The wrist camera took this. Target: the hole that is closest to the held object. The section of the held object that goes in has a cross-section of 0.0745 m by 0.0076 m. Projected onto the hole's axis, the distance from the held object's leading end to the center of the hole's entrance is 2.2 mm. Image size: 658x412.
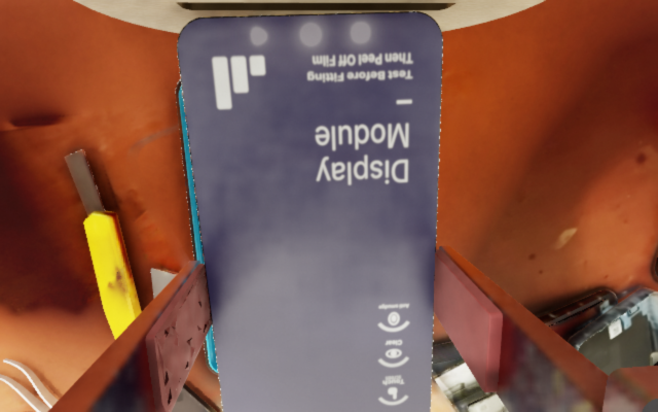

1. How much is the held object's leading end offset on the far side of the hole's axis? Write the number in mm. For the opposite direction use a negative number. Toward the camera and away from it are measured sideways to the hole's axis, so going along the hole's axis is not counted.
0.9

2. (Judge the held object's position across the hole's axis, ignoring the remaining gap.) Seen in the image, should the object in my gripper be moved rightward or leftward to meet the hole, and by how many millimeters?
Rightward, 2.4 mm

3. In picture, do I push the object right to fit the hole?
Yes

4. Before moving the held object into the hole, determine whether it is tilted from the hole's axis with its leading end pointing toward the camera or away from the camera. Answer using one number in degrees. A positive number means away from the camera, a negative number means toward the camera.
0

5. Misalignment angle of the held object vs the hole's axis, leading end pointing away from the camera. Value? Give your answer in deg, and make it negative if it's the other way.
0

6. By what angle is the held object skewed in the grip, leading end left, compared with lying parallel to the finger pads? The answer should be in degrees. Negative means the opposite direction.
0

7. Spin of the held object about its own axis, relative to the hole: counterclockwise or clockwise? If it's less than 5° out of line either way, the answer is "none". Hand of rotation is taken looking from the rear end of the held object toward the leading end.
none
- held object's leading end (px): (310,16)
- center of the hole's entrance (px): (319,6)
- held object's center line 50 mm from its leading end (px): (318,190)
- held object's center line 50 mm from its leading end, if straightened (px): (315,190)
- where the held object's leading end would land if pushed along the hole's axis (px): (310,7)
